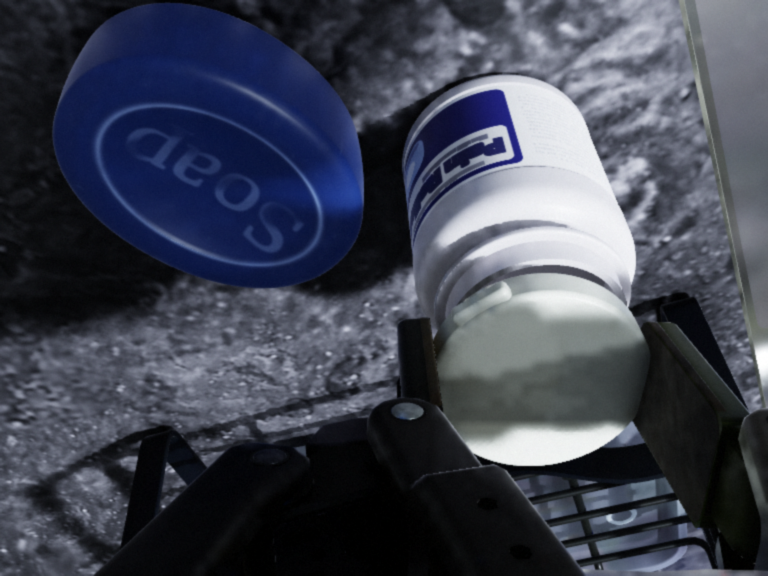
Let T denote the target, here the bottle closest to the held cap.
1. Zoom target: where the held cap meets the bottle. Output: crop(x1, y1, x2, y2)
crop(430, 180, 750, 500)
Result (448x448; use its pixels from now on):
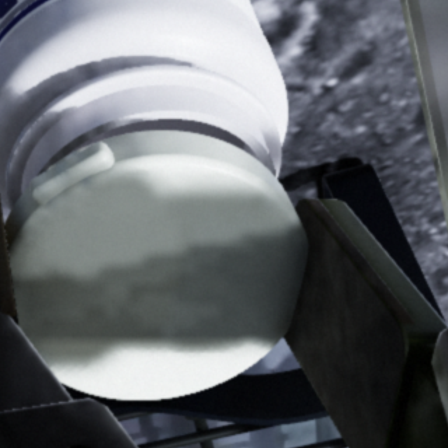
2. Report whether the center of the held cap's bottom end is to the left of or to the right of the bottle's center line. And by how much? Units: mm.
2 mm left
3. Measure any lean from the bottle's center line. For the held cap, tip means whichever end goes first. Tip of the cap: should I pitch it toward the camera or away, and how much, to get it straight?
Toward, 10°
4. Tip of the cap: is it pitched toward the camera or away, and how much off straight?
Away, 10°
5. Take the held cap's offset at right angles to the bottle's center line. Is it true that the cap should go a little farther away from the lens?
No
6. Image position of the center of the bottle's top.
(150, 206)
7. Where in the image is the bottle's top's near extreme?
(128, 115)
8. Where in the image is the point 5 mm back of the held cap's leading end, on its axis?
(151, 278)
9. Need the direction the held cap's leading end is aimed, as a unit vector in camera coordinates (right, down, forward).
[-0.01, -0.54, 0.84]
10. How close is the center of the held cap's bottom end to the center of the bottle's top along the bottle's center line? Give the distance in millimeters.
7 mm
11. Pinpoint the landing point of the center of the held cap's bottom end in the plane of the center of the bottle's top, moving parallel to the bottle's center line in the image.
(137, 220)
